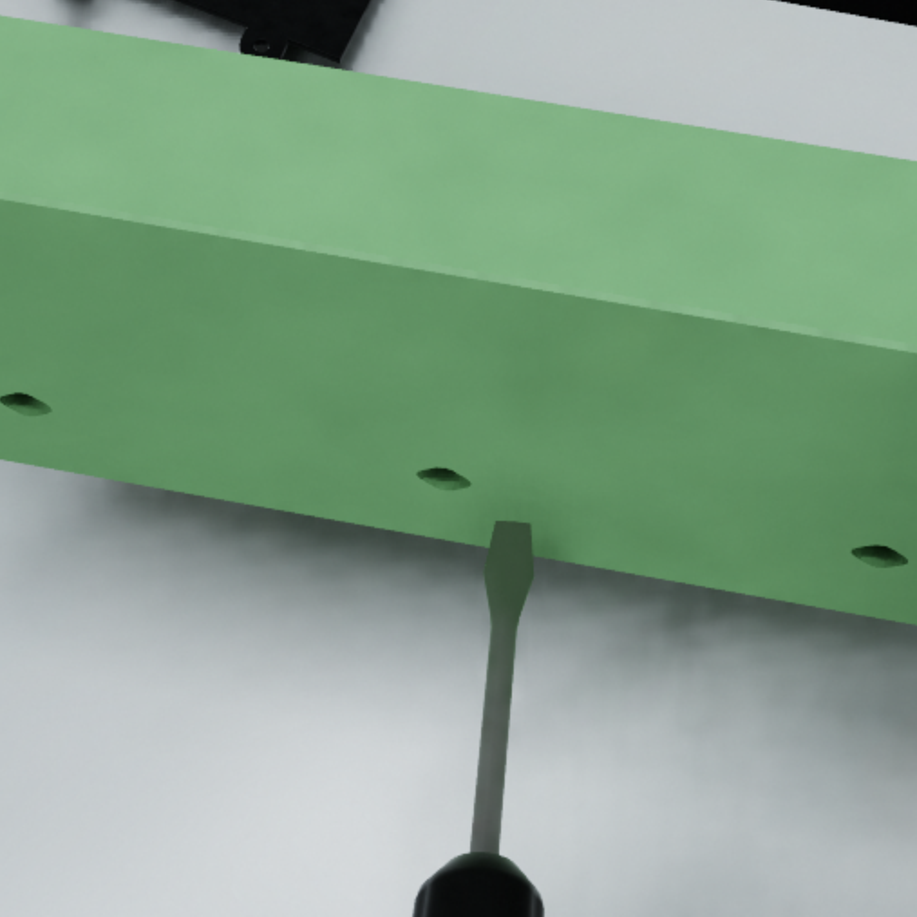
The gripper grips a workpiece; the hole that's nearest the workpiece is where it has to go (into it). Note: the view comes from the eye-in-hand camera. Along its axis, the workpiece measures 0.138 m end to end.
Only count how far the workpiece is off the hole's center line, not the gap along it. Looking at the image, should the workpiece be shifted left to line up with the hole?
Yes

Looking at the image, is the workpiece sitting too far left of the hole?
No

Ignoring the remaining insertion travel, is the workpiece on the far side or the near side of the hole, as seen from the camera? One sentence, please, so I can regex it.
It is on the near side.

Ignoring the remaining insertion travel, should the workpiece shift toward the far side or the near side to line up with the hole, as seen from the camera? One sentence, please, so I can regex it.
It should shift toward the far side.

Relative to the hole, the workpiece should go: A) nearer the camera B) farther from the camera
B

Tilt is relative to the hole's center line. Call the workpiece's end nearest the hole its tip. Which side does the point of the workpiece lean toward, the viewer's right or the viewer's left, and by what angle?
The viewer's left, 8.9°

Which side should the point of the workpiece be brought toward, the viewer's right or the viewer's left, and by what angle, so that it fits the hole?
The viewer's right, 8.9°
